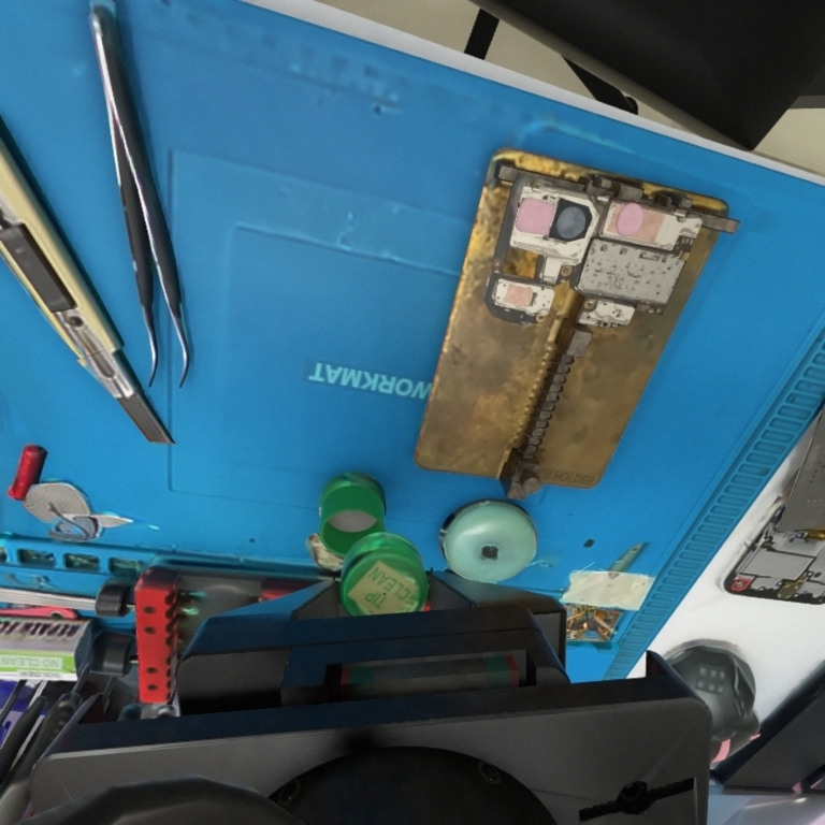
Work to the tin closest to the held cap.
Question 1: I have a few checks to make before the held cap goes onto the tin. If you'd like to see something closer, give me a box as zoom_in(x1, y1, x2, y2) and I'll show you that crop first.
zoom_in(250, 450, 490, 690)
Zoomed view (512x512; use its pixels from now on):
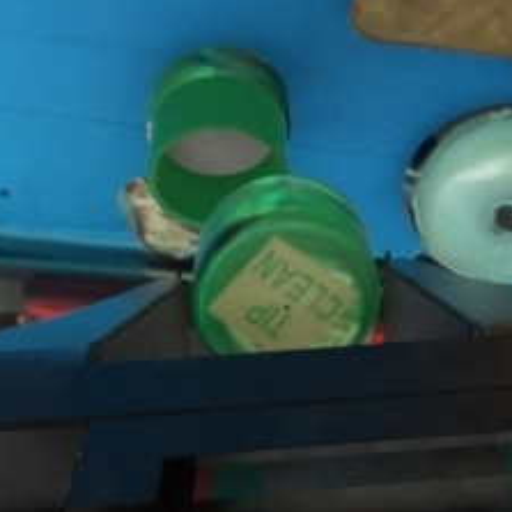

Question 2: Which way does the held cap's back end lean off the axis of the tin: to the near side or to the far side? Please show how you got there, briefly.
If it were straight, the held cap would be seen about 47° from end-on
It's seen about 25° from end-on
Its back end leans 47 - 25 = 22° to the near side, so its leading end points to the far side
Final answer: near side

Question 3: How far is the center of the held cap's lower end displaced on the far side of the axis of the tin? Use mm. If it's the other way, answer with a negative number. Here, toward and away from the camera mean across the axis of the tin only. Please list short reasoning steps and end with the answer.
Leading end at [284, 258], tin at [218, 177]
Gap along the axis ≈ 20.9 mm
Pushed straight on, it lands at [279, 173]
Its miss has a component of 2.4 px to the near side
Scale that way ≈ 4.01 px/mm
Offset = 2.4 / 4.01 = 0.6 mm
Final answer: -0.6

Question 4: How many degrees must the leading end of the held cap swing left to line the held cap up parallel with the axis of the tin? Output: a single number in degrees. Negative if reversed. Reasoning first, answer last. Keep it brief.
Leading end at [284, 258]
10 mm back along its center line: [285, 286]
If it were straight, that would be at [286, 306]
The difference has a component of 0.9 px left
At about 6.2 px/mm, that's 0.9 / 6.2 = 0.1 mm
Its back end leans asin(0.1 / 10) = 1° that way, so its leading end points right
Final answer: +1
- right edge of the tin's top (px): [289, 175]
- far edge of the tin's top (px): [220, 229]
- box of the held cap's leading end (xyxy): [196, 175, 370, 340]
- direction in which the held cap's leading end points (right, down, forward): [-0.08, -0.13, 0.99]
